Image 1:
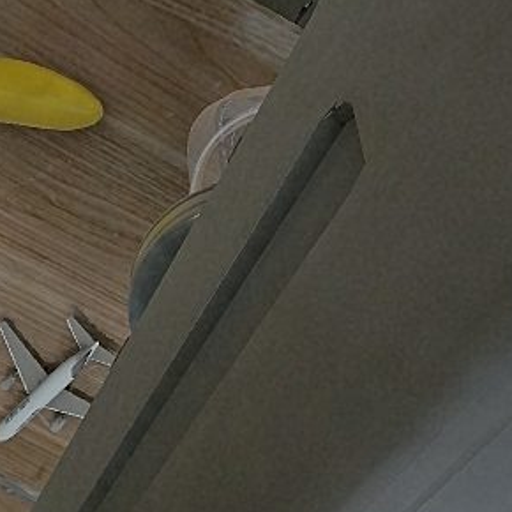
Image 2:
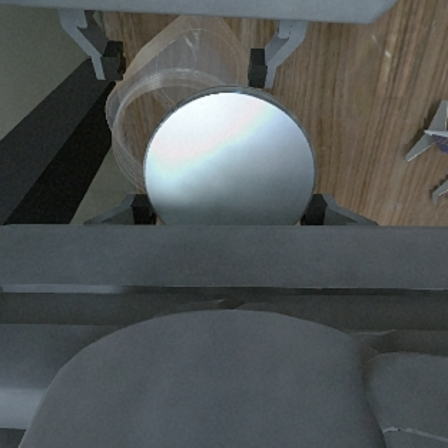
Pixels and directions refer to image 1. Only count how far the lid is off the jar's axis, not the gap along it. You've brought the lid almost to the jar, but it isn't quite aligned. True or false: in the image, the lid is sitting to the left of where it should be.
True
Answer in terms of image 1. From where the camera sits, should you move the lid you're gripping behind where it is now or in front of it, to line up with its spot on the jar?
In front
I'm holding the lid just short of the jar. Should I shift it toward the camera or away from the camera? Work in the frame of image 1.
I should shift it toward the camera.
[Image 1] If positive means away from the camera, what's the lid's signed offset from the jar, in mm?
+23.9 mm
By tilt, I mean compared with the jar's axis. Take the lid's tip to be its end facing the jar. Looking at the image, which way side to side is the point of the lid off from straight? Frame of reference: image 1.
Left
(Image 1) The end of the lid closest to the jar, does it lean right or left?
It leans left.
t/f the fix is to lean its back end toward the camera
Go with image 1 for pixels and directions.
true
